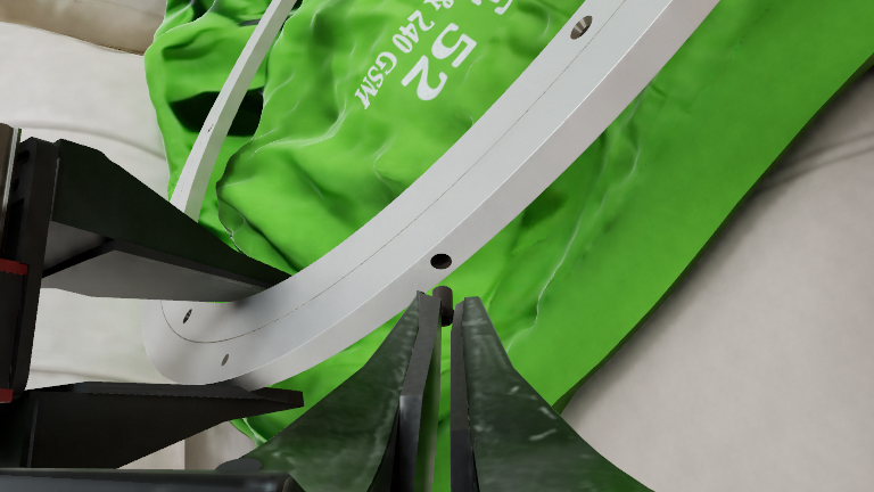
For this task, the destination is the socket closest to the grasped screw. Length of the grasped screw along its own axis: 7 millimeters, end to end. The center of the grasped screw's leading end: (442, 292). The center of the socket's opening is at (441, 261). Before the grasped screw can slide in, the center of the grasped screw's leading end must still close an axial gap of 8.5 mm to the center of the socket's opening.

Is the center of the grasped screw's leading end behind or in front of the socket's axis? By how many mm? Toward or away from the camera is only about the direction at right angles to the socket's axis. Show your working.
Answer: Leading end at (442, 292), socket at (441, 261)
Gap along the axis ≈ 8.5 mm
Pushed straight in, it lands at (441, 263)
Its miss has a component of 2.1 px away from the viewer
Scale that way ≈ 3.55 px/mm
Offset = 2.1 / 3.55 = 0.6 mm
So: 0.6 mm behind

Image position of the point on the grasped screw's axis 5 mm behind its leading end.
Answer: (442, 311)

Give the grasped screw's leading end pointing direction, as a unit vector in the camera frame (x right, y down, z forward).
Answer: [-0.01, -0.70, 0.71]

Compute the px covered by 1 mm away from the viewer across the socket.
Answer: 3.6

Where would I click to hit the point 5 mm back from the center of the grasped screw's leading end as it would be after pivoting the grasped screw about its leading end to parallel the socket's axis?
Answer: (442, 311)

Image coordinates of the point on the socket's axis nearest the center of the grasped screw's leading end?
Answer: (442, 290)
